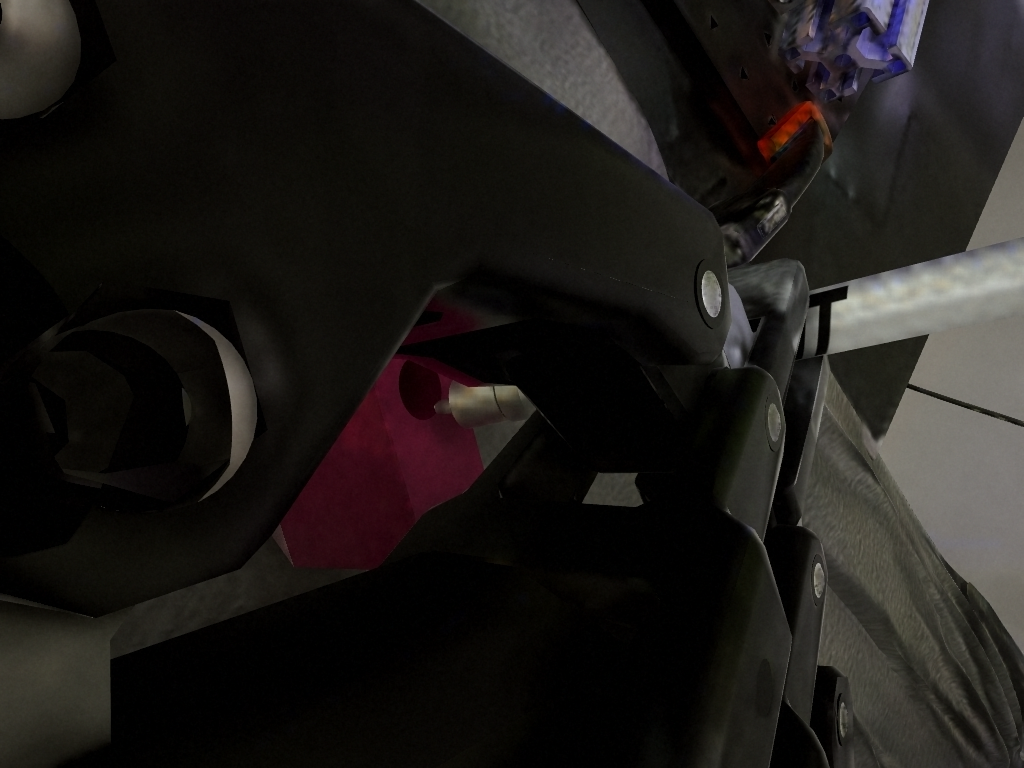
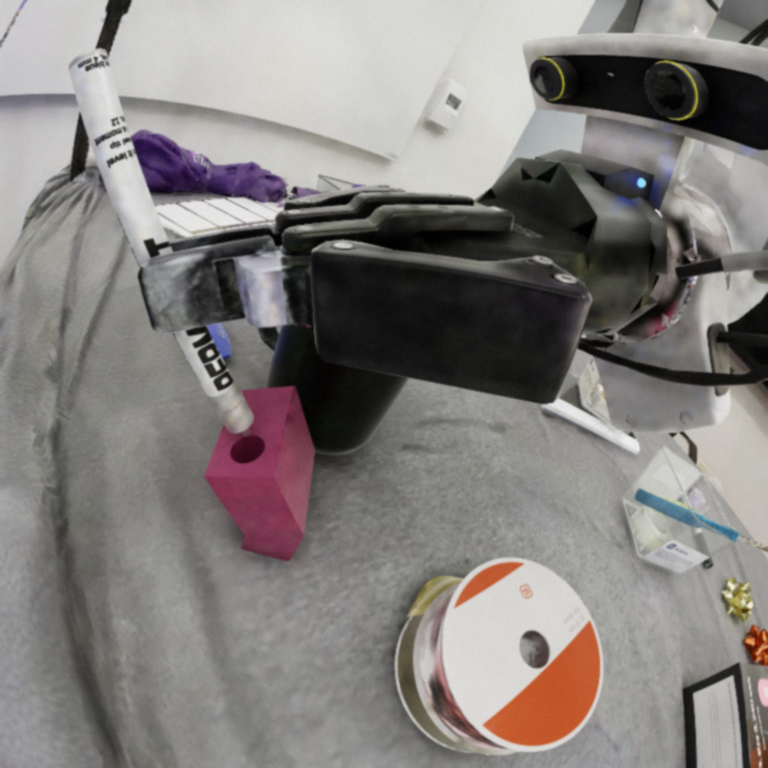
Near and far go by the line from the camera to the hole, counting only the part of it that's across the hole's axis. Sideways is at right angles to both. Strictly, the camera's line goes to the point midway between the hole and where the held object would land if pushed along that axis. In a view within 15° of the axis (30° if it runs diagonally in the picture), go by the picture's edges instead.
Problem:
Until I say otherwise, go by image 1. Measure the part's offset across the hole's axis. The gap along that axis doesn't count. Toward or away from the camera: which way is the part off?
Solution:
Away from the camera

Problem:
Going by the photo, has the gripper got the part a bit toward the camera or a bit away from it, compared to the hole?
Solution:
A bit away from the camera, 1.2 mm.

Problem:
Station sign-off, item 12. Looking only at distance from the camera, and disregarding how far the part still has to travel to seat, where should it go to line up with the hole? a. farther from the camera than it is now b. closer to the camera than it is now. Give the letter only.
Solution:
b

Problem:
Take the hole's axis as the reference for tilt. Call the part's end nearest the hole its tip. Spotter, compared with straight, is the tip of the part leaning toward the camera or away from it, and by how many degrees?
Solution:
Toward the camera, 4°

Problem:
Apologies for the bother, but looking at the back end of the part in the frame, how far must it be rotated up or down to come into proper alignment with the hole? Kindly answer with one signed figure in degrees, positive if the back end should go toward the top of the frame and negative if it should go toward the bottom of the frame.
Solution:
-4°

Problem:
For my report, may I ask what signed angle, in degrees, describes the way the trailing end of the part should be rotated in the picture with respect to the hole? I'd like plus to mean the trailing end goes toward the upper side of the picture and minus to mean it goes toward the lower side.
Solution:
-4°

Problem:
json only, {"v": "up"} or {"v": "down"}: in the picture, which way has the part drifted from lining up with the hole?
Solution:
{"v": "down"}

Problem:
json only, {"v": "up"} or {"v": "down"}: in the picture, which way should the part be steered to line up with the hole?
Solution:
{"v": "up"}

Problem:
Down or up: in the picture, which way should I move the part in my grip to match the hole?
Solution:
up
